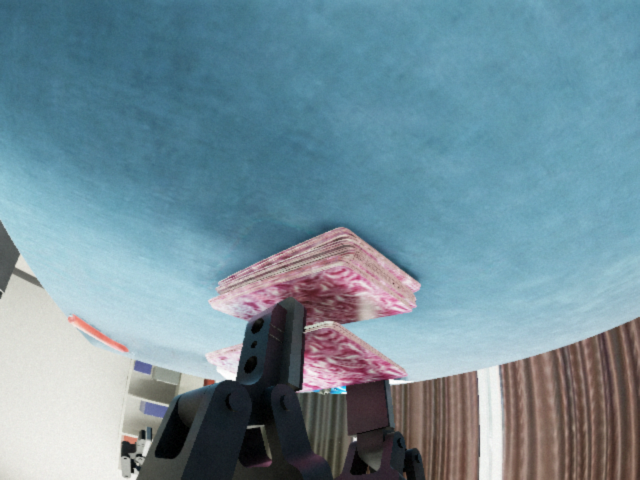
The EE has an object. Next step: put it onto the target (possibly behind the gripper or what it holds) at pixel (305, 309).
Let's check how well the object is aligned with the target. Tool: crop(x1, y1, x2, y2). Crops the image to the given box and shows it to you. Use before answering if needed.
crop(140, 90, 530, 480)
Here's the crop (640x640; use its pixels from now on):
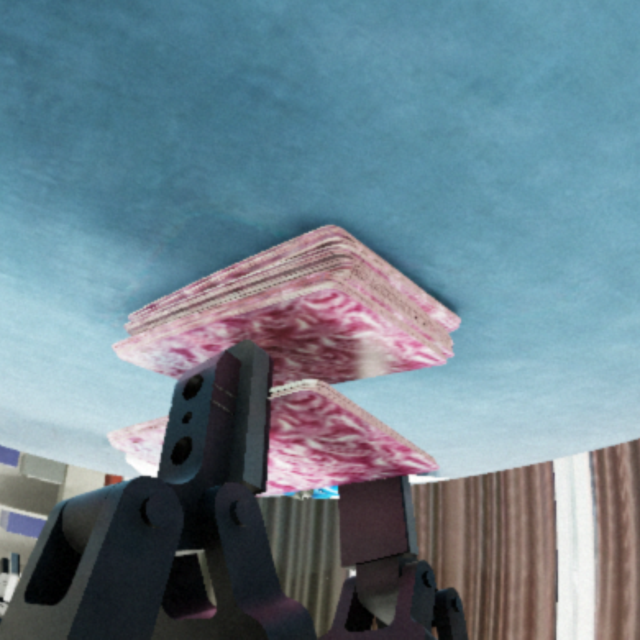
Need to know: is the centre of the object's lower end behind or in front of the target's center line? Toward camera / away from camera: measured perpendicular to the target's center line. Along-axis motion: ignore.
behind
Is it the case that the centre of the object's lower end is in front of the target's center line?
no
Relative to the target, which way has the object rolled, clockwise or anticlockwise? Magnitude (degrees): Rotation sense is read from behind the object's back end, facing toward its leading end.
1° anticlockwise
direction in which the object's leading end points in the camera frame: [0.13, -0.72, 0.69]
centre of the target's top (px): [270, 360]
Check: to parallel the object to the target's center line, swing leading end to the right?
no
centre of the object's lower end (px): [265, 450]
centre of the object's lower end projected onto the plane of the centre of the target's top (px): [271, 370]
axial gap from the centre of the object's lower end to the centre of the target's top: 25.2 mm
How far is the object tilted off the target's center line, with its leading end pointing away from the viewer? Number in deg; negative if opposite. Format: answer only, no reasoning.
11
